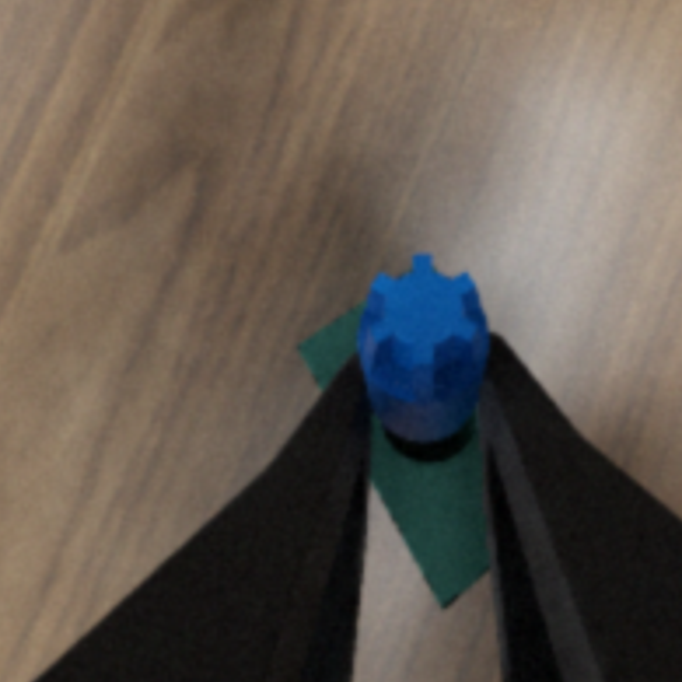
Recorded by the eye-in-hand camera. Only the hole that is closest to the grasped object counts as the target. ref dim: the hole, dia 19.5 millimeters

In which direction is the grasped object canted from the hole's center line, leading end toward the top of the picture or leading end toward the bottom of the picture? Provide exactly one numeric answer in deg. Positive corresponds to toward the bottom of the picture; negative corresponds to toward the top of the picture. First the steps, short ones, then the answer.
Leading end at [424, 381]
20 mm back along its center line: [423, 332]
If it were straight, that would be at [422, 352]
The difference has a component of 20.7 px toward the top of the picture
At about 7.66 px/mm, that's 20.7 / 7.66 = 2.7 mm
Its tail end leans asin(2.7 / 20) = 8° that way, so its leading end points toward the bottom of the picture
So: +8
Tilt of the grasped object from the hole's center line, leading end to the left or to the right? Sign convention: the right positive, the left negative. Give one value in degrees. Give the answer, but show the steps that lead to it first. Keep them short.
Leading end at [424, 381]
20 mm back along its center line: [423, 332]
If it were straight, that would be at [422, 352]
The difference has a component of 1.2 px to the right
At about 7.34 px/mm, that's 1.2 / 7.34 = 0.2 mm
Its tail end leans asin(0.2 / 20) = 1° that way, so its leading end points to the left
So: -1
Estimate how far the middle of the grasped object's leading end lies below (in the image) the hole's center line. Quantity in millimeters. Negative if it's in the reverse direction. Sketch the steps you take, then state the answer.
Leading end at [424, 381], hole at [429, 404]
Gap along the axis ≈ 25.2 mm
Pushed straight in, it lands at [426, 407]
Its miss has a component of 3.0 px toward the bottom of the picture
Scale that way ≈ 5.78 px/mm
Offset = 3.0 / 5.78 = 0.5 mm
So: +0.5
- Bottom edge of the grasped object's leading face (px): [423, 443]
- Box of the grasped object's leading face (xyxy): [367, 326, 480, 443]
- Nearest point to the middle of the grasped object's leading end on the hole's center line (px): [428, 378]
